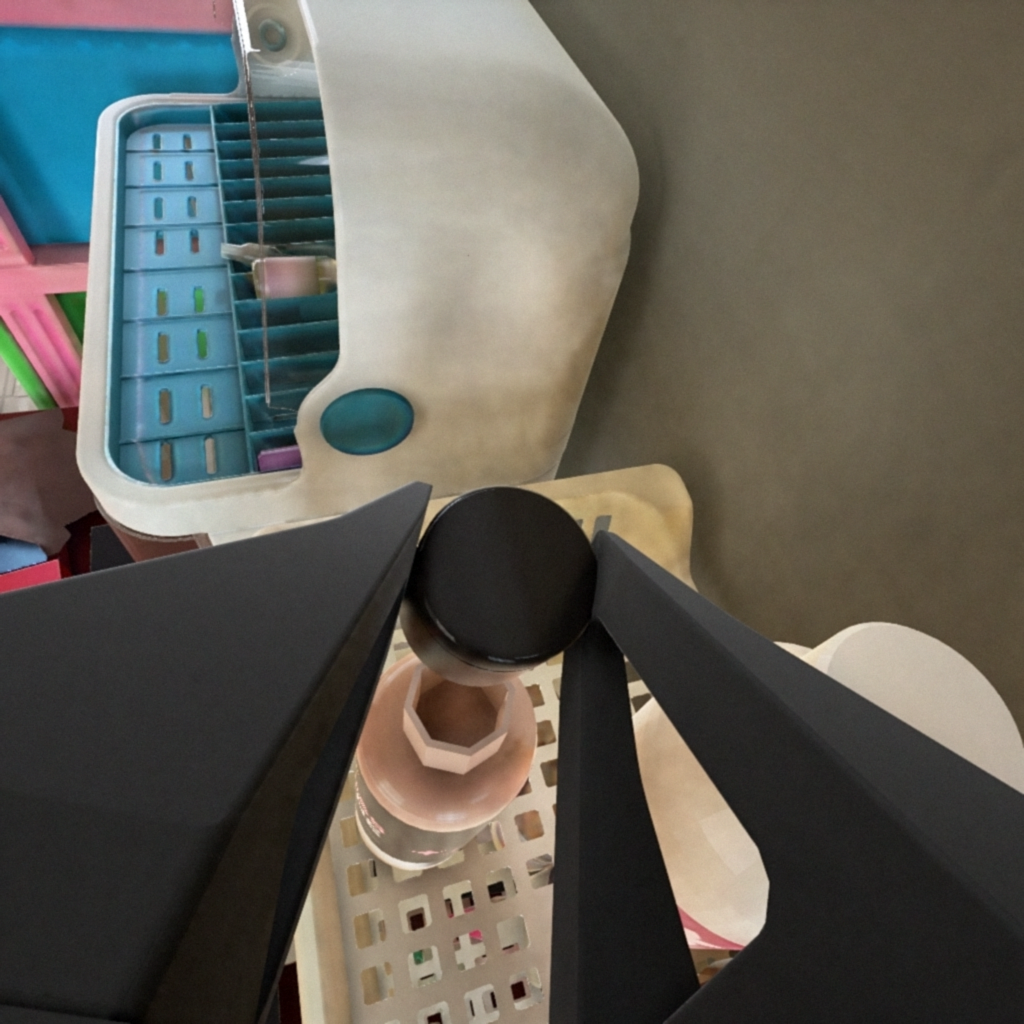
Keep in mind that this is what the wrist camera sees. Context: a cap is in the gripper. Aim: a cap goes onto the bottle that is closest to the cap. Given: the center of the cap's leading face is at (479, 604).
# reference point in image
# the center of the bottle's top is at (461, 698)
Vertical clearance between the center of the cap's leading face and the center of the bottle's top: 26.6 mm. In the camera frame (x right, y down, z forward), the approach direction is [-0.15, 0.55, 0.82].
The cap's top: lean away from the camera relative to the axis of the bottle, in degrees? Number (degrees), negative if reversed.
-10
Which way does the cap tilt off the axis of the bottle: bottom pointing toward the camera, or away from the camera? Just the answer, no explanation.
away
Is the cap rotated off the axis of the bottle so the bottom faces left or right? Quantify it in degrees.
7° left
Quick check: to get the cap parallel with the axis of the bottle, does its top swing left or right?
left
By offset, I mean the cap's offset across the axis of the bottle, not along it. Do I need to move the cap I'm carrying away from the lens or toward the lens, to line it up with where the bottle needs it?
I need to move it toward the lens.
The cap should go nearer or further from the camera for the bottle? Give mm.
Nearer, 7.3 mm.
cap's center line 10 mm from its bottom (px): (491, 587)
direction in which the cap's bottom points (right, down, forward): [-0.23, 0.38, 0.90]
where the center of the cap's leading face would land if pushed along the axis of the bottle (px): (465, 661)
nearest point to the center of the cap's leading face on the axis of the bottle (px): (474, 646)
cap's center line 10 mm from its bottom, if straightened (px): (486, 576)
